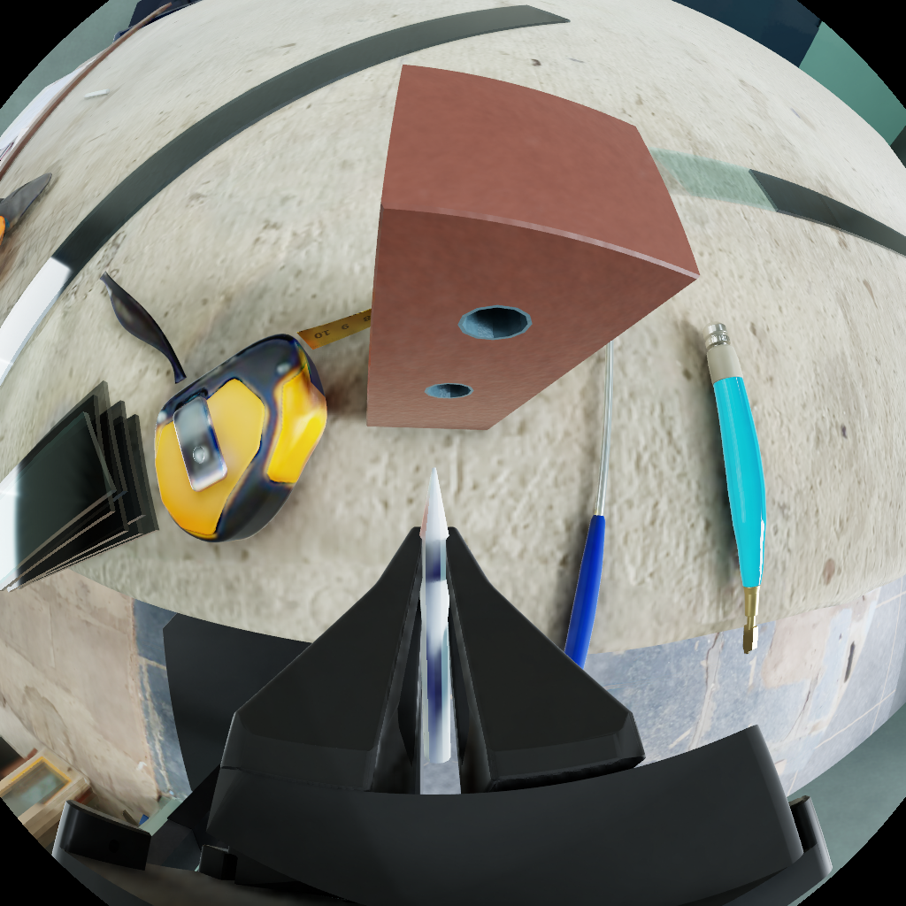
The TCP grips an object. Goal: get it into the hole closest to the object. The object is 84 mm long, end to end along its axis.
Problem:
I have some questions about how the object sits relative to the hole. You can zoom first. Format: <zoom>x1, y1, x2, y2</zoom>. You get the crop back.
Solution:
<zoom>290, 320, 560, 590</zoom>
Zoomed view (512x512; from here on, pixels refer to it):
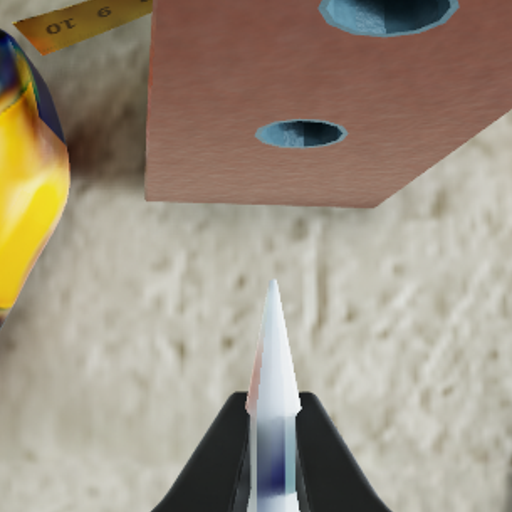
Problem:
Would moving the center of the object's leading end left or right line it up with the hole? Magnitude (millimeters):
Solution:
right, 4 mm
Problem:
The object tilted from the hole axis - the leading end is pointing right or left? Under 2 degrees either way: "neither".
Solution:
neither
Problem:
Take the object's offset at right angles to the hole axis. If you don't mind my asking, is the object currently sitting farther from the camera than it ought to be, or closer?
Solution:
closer
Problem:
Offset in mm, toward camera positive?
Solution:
7 mm
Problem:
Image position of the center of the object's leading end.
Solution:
(272,279)
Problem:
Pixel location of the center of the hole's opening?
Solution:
(301,134)
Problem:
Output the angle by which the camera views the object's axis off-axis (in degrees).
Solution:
83 degrees
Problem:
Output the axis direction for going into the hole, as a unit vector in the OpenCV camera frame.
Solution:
[-0.02, -0.99, 0.16]
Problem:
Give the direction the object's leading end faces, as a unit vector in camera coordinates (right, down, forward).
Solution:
[-0.01, -0.99, 0.16]
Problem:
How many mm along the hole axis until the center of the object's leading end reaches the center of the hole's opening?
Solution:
23 mm
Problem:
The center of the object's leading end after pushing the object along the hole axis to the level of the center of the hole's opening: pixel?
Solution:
(271,118)
